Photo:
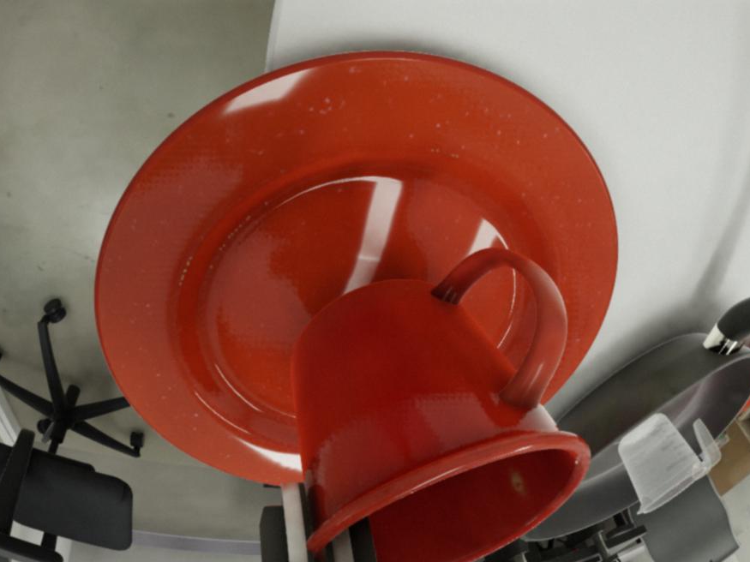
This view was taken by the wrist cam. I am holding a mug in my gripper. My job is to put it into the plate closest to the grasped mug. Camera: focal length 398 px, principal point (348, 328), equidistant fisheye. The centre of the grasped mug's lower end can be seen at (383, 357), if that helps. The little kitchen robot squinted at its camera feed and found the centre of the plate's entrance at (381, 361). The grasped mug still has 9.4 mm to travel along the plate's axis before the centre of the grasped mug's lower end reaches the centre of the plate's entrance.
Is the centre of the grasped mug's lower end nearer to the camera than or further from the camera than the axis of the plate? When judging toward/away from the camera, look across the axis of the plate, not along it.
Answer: Nearer
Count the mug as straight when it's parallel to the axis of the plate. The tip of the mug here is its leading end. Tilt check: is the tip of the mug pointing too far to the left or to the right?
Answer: left
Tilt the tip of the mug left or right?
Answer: Right
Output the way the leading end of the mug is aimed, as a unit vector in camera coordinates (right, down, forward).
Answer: [-0.22, -0.61, 0.77]
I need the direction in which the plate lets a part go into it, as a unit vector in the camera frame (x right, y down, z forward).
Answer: [-0.14, -0.65, 0.75]
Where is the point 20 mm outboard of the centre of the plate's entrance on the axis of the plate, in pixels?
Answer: (391, 394)
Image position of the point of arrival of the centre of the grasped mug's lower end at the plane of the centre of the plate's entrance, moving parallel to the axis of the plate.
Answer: (379, 342)
